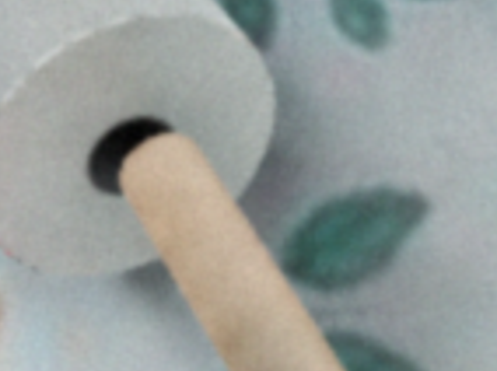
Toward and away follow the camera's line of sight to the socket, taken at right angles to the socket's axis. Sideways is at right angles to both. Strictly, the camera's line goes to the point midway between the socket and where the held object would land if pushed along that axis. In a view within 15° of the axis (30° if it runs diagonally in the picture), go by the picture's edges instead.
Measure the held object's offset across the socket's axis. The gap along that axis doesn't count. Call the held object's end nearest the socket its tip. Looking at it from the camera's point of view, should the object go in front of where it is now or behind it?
behind

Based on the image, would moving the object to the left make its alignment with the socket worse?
No

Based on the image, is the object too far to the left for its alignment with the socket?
No

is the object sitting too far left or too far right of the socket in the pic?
too far right

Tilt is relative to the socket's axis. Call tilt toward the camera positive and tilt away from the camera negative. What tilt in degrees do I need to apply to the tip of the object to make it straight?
-12°

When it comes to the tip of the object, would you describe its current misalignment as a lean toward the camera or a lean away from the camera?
Toward

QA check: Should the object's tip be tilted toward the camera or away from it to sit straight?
The tip should be tilted 12° away from the camera.
